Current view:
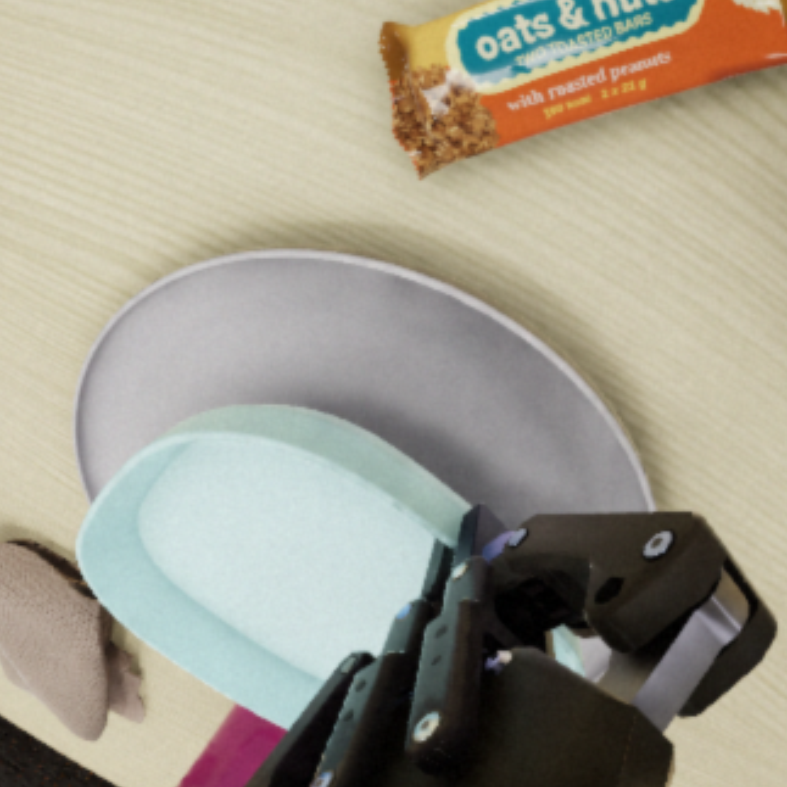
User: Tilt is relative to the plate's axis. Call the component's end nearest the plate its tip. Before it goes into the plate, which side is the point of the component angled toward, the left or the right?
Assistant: It's angled toward the left.
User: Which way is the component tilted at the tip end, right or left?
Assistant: Left
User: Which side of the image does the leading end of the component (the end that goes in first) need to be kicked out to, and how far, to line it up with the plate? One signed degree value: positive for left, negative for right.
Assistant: -2.2°
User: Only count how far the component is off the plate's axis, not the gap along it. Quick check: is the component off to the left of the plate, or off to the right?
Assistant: It's off to the right.
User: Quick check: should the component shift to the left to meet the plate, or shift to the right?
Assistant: It should shift to the left.
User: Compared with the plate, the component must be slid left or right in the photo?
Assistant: Left
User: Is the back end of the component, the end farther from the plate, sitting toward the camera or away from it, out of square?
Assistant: Away from it
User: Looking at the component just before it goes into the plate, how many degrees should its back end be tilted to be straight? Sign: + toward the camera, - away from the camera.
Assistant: +5.7°
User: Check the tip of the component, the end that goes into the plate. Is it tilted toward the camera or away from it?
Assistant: Toward the camera
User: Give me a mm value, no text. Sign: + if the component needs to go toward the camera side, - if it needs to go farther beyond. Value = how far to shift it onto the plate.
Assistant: -5.5
